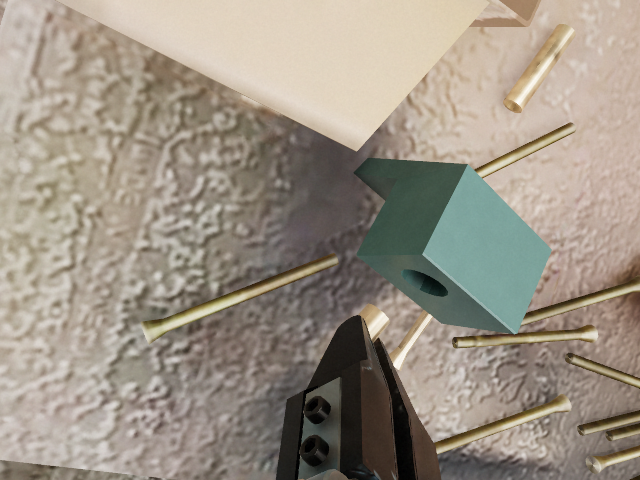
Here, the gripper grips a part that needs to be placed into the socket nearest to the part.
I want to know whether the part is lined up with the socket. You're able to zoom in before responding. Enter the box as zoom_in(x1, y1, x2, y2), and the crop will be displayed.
zoom_in(310, 210, 460, 360)
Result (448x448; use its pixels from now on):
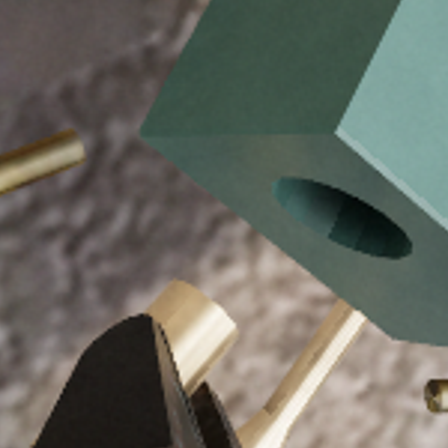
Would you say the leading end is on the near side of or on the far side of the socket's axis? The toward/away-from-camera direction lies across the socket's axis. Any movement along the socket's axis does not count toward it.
far side
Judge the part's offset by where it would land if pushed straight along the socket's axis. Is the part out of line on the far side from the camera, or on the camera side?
On the far side from the camera, 9.4 mm.
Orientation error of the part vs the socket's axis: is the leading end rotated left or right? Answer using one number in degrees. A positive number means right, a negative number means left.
12.1
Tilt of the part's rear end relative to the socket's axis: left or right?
left
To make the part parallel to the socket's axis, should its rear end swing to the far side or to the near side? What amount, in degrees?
far side, 2.3 deg
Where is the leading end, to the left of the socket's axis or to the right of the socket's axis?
left
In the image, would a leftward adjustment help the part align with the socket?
No
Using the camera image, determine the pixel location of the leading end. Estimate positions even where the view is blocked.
[204, 309]
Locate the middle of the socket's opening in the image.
[340, 218]
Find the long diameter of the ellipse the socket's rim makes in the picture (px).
156 px
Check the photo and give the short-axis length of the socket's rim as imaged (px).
50 px
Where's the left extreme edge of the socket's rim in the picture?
[271, 183]
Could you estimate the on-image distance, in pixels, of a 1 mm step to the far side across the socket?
3.6
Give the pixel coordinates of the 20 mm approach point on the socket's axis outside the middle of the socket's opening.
[245, 411]
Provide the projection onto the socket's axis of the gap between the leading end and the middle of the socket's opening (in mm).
11.2 mm
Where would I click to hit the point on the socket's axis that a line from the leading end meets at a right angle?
[288, 324]
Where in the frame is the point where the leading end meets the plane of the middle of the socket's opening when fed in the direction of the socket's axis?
[255, 210]
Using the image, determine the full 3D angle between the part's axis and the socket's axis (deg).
12.4 deg
